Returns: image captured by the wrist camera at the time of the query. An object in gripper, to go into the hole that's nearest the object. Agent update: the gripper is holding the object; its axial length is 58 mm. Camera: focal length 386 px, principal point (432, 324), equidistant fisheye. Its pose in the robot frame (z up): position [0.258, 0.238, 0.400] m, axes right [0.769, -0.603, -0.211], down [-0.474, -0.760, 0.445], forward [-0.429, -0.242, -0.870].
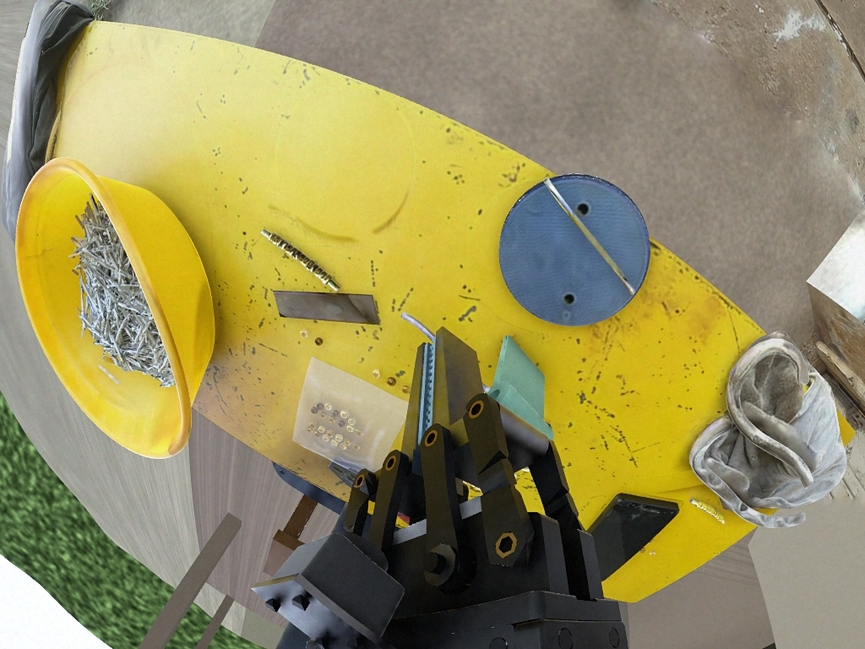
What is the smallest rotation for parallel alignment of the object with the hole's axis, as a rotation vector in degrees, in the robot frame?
[5, 0, -5]
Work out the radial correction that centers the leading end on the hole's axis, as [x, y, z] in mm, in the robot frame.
[0.5, 0.1, 1.5]
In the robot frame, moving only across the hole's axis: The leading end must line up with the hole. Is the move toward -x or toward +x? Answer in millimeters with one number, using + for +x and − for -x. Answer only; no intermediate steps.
0.5
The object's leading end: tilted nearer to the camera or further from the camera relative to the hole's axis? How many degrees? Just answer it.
nearer, 7 degrees
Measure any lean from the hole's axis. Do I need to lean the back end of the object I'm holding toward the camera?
Yes.
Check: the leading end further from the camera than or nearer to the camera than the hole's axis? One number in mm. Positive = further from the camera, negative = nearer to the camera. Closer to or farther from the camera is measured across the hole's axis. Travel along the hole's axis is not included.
1.5
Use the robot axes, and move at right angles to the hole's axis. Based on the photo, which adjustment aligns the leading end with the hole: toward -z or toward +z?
+z
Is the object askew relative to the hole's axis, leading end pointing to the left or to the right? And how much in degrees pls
right, 2 degrees
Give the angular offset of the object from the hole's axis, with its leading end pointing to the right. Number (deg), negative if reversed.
2
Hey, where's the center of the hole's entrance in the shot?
(492, 396)
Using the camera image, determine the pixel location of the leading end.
(488, 391)
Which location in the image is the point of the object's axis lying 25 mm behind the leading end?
(453, 357)
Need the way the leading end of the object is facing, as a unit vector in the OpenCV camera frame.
[0.72, 0.69, 0.08]
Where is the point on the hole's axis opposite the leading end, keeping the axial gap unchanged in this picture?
(489, 392)
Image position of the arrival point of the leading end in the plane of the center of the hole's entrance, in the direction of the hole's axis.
(492, 394)
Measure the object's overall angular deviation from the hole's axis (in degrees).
7 degrees
